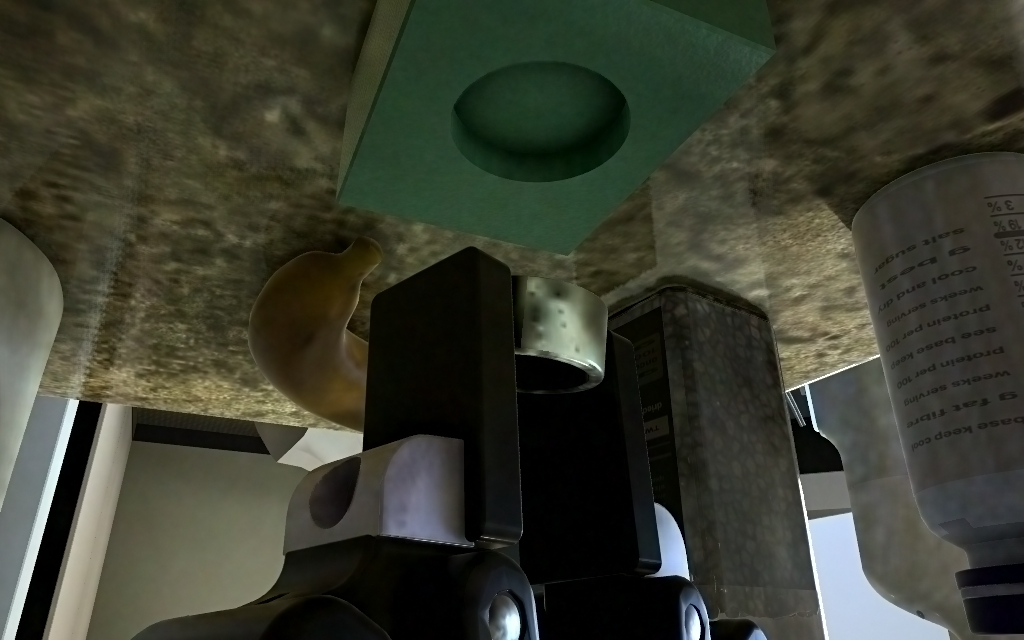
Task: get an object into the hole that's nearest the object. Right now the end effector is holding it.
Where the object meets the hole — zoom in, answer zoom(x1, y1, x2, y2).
zoom(370, 0, 810, 440)
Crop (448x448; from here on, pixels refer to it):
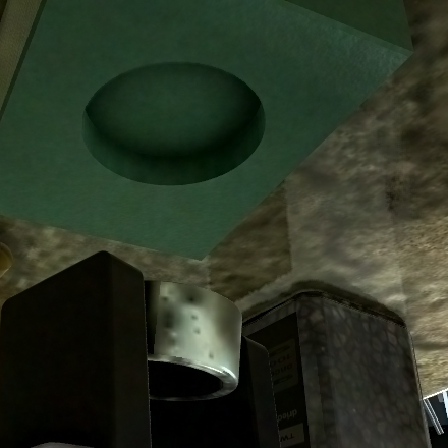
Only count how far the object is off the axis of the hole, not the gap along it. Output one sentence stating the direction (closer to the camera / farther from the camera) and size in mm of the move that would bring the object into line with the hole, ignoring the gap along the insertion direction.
Move it 4 mm closer to the camera.
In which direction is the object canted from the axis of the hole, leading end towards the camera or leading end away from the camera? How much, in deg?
Towards, 5°
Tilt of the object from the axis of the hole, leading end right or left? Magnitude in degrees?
Right, 6°
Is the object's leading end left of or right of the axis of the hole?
Left
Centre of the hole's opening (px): (173, 131)
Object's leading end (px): (162, 311)
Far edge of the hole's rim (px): (173, 185)
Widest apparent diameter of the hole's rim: 185 px
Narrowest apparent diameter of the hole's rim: 123 px
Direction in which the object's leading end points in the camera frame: [0.10, -0.94, 0.33]
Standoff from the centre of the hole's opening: 30 mm
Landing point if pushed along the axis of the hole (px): (160, 148)
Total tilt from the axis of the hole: 8°
